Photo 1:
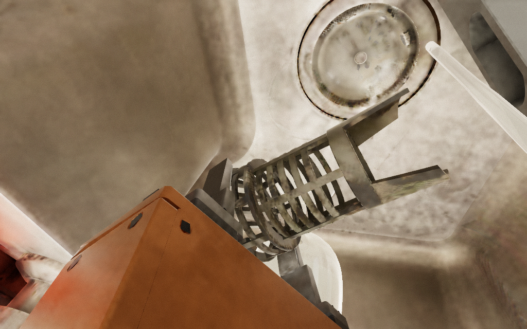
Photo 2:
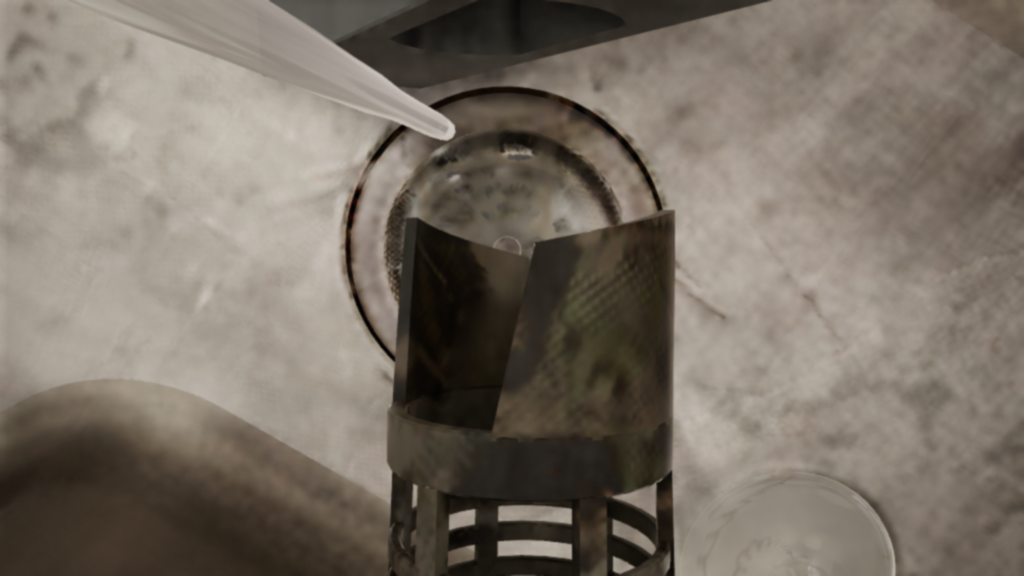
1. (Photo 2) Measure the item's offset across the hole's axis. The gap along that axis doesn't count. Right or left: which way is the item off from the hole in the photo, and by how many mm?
Right, 5.1 mm
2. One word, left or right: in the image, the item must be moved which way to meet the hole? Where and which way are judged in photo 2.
left
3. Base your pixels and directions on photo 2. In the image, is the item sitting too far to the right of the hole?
Yes
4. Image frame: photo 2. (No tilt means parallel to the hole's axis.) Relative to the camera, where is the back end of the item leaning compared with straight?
Toward the camera
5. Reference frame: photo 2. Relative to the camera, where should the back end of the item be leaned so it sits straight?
Away from the camera
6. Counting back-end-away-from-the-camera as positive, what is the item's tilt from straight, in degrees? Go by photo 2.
-9 degrees
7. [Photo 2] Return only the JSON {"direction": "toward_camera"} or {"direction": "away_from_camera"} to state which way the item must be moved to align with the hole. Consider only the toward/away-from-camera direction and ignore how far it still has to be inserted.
{"direction": "away_from_camera"}
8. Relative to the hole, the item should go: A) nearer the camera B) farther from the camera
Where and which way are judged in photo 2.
B
